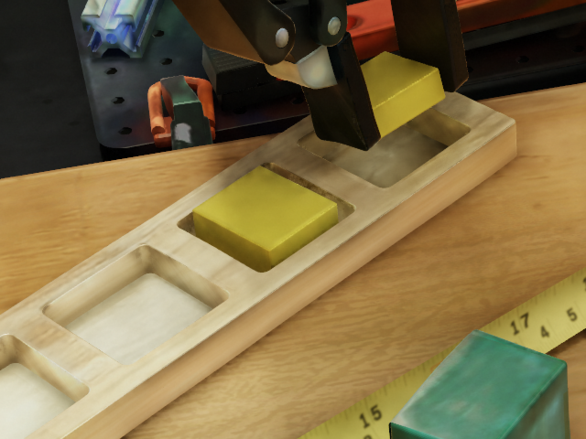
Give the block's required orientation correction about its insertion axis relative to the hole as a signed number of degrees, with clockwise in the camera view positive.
-5°
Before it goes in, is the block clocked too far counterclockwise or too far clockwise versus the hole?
clockwise
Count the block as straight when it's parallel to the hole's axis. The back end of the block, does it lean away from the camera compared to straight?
Yes
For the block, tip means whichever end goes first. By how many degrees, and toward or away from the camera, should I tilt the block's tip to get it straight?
7 degrees, away from the camera.
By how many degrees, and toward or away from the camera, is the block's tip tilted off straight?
7 degrees, toward the camera.
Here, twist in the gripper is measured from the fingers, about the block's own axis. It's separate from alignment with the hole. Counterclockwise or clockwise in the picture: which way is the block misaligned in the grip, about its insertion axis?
clockwise
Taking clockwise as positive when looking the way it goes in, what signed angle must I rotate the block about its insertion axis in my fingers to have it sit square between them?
-4°
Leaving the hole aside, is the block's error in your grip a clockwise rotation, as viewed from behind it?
Yes
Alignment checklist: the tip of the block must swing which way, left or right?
left
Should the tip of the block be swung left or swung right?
It should be swung left.
